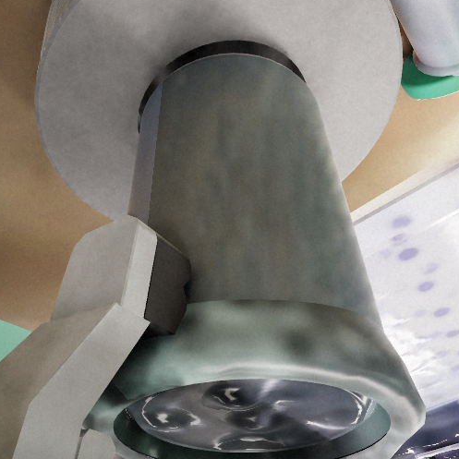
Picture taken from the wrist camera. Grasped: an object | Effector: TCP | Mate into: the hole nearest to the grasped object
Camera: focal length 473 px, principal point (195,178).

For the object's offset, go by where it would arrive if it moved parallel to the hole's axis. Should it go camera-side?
No.
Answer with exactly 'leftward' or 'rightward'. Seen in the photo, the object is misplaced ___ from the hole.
rightward
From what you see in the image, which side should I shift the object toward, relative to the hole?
The left
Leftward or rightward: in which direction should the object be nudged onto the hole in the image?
Leftward
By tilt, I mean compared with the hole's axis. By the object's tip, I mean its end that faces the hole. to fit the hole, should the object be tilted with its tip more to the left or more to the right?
left
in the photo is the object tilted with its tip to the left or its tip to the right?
right
